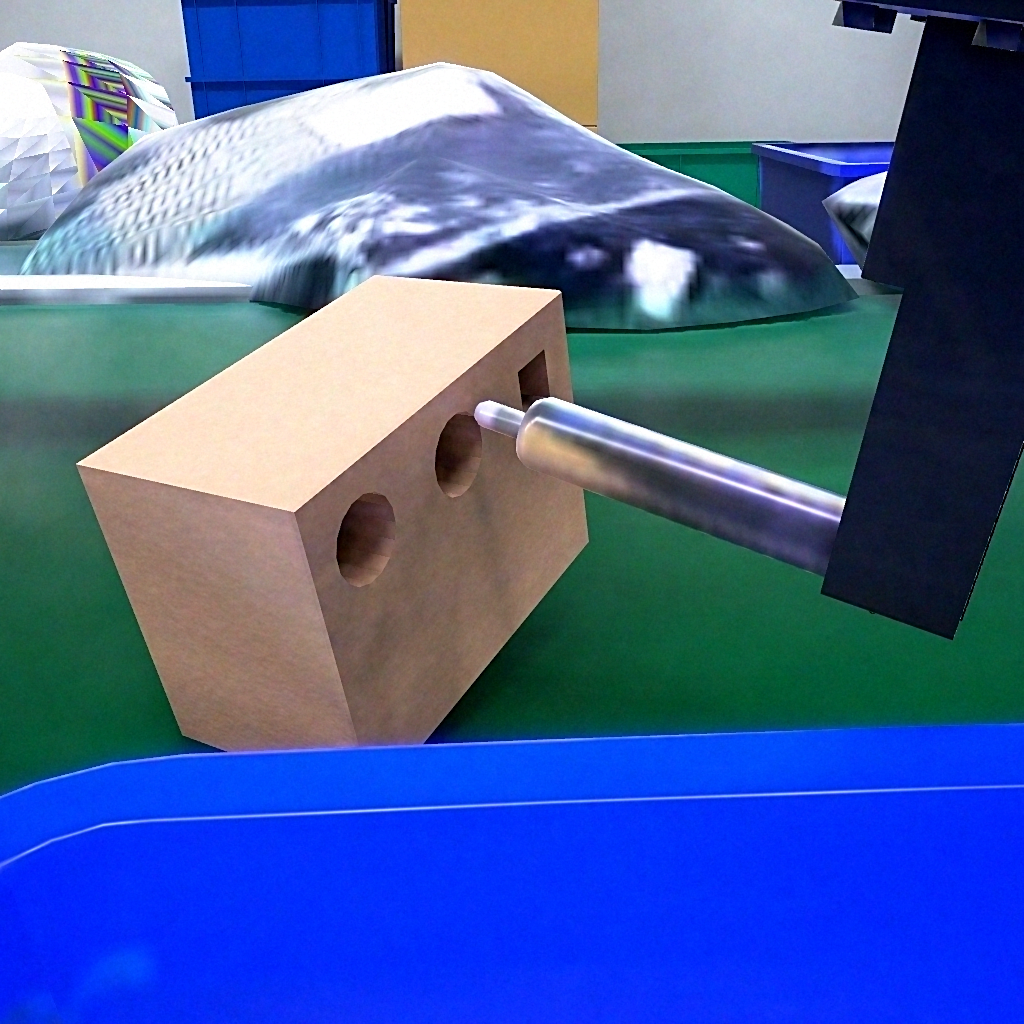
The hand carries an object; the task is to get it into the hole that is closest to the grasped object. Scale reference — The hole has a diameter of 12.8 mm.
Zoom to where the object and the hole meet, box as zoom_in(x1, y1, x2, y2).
zoom_in(380, 200, 730, 550)
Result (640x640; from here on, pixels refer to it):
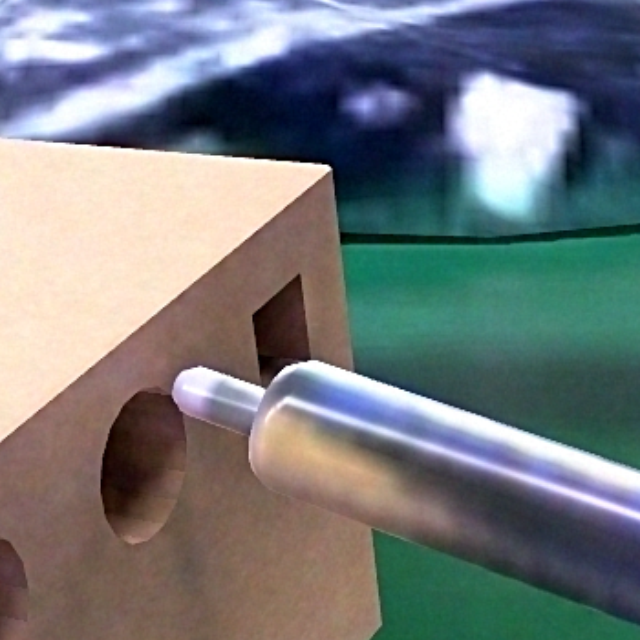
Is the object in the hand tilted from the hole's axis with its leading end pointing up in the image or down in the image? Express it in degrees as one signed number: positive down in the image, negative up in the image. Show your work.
Leading end at (180, 386)
30 mm back along its center line: (522, 506)
If it were straight, that would be at (528, 437)
The difference has a component of 69.4 px down in the image
At about 13.54 px/mm, that's 69.4 / 13.54 = 5.1 mm
Its rear end leans asin(5.1 / 30) = 10° that way, so its leading end points up in the image
So: -10
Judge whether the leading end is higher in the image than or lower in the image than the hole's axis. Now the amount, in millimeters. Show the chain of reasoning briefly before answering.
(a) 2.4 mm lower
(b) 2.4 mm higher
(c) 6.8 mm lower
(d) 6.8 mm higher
Leading end at (180, 386), hole at (145, 465)
Gap along the axis ≈ 2.2 mm
Pushed straight in, it lands at (158, 382)
Its miss has a component of 84.0 px up in the image
Scale that way ≈ 12.36 px/mm
Offset = 84.0 / 12.36 = 6.8 mm
So: d
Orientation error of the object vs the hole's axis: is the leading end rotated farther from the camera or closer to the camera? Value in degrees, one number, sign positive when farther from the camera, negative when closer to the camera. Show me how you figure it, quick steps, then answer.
If it were straight, the object would be seen about 59° from end-on
It's seen about 64° from end-on
Its rear end leans 64 - 59 = 5° farther from the camera, so its leading end points closer to the camera
So: -5
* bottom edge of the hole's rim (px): (132, 544)
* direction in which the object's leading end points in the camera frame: [-0.86, -0.34, 0.38]
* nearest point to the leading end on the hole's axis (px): (167, 469)
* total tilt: 11 deg
